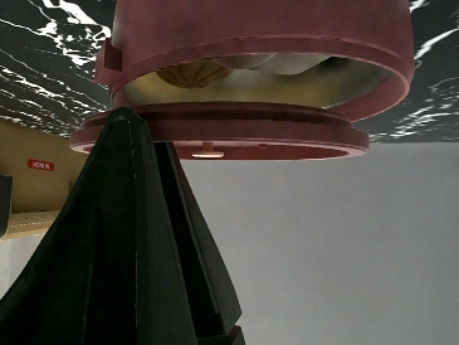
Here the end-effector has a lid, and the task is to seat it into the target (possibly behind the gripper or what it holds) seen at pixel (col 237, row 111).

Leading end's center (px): [203, 129]
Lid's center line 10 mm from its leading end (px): [203, 147]
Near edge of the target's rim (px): [249, 54]
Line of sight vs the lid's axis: 82°
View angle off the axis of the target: 74°

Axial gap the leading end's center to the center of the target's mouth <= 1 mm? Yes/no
No
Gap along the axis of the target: 11 mm
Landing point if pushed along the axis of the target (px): [203, 110]

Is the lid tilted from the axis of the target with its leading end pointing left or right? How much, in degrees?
0°

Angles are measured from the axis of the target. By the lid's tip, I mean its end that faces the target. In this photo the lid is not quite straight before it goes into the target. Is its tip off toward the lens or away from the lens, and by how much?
Toward the lens, 4°

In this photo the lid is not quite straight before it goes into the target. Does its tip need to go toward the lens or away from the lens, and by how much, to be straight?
Away from the lens, 4°
